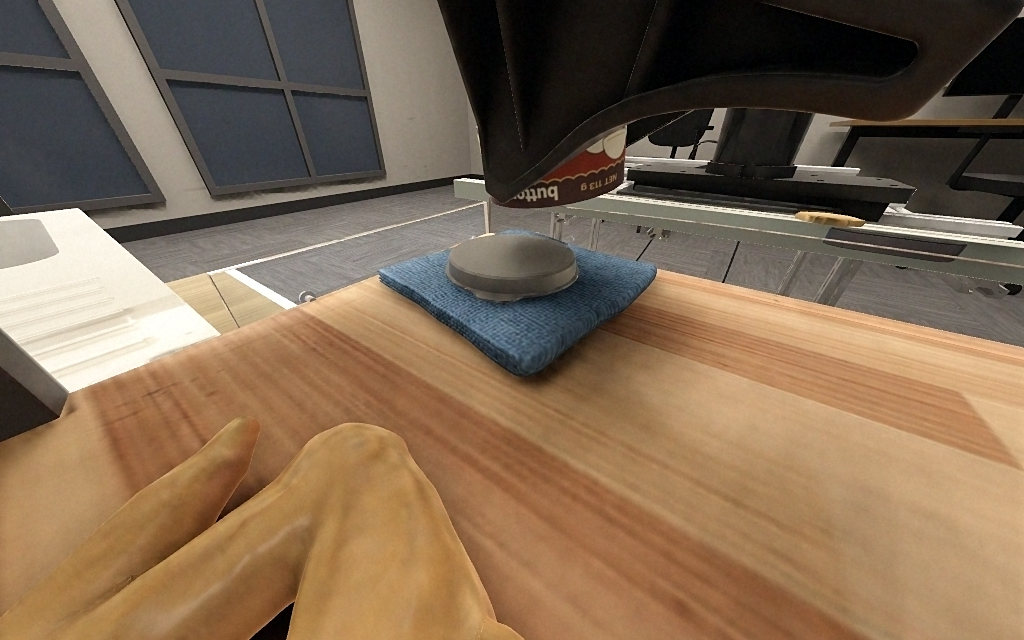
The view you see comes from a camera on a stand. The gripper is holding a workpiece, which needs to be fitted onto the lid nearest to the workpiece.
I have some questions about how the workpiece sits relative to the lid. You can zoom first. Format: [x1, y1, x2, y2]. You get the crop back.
[390, 60, 690, 360]
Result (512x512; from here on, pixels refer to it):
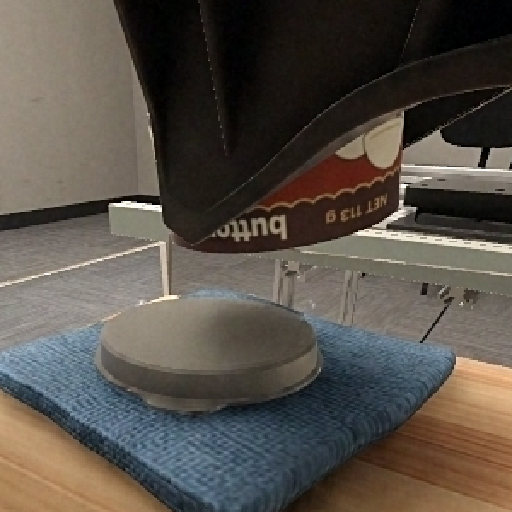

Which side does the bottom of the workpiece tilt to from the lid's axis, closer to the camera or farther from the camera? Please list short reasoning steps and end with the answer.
If it were straight, the workpiece would be seen about 82° from end-on
It's seen about 76° from end-on
Its upper end leans 82 - 76 = 6° closer to the camera, so its bottom points farther from the camera
=> Farther

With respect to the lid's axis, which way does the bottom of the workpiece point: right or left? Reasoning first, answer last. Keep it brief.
Bottom at (280, 214)
10 mm back along its center line: (277, 176)
If it were straight, that would be at (283, 175)
The difference has a component of 5.9 px left
At about 3.59 px/mm, that's 5.9 / 3.59 = 1.6 mm
Its upper end leans asin(1.6 / 10) = 9° that way, so its bottom points right
=> Right

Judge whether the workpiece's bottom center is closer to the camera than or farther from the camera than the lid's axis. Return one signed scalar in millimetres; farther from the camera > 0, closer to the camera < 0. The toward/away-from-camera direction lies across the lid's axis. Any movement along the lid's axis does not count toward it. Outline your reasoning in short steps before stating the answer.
Bottom at (280, 214), lid at (208, 327)
Gap along the axis ≈ 27.8 mm
Pushed straight on, it lands at (273, 308)
Its miss has a component of 21.0 px farther from the camera
Scale that way ≈ 1.07 px/mm
Offset = 21.0 / 1.07 = 19.6 mm
=> 19.6
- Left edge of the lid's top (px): (101, 324)
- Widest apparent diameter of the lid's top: 219 px
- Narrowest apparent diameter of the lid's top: 76 px
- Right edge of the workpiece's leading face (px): (396, 196)
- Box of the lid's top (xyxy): [98, 296, 318, 372]
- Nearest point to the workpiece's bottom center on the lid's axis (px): (209, 224)
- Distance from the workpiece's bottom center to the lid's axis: 27.4 mm
